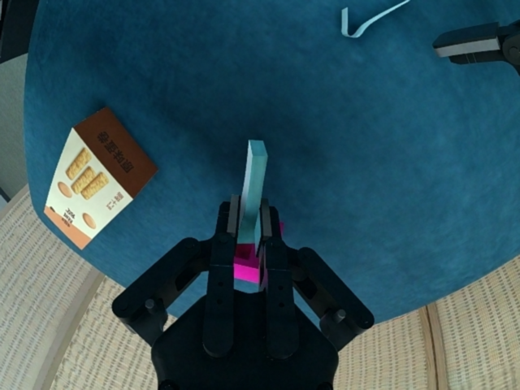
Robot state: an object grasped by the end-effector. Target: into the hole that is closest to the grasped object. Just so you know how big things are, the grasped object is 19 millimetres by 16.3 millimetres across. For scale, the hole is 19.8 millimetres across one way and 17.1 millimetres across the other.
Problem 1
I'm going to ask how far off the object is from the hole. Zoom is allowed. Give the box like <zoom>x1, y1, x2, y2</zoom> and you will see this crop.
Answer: <zoom>140, 140, 310, 310</zoom>
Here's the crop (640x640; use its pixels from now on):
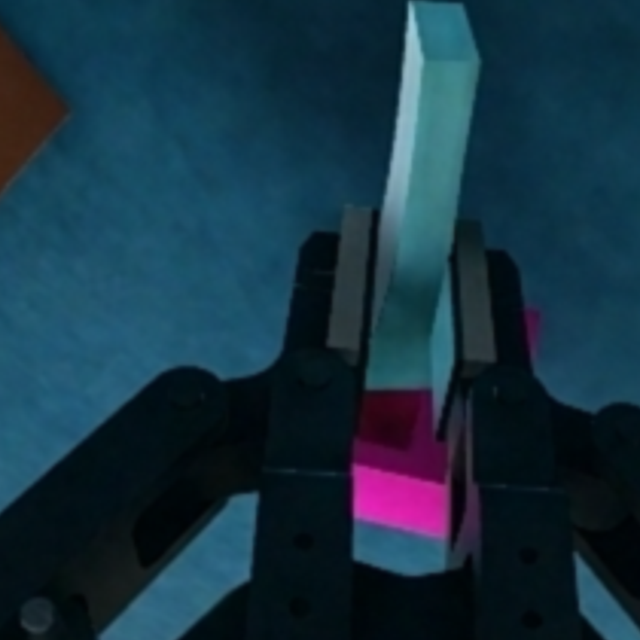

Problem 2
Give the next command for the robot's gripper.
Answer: Roll the object 18 degrees clockwise, as seen from its tail end. Move the object 8.8 mm further from the camera. Then push it straight in.

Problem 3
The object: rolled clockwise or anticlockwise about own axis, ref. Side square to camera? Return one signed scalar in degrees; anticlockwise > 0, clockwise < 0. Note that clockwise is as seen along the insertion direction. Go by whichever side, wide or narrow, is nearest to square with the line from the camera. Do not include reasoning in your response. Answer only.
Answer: 10
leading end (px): [387, 353]
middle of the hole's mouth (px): [382, 411]
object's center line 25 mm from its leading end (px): [399, 267]
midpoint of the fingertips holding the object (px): [405, 274]
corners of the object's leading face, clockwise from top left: [346, 319], [421, 320], [431, 388], [351, 389]
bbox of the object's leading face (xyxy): [346, 319, 431, 389]
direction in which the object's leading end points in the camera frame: [-0.14, 0.76, 0.63]
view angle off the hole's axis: 36 degrees
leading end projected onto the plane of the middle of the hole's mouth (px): [377, 440]
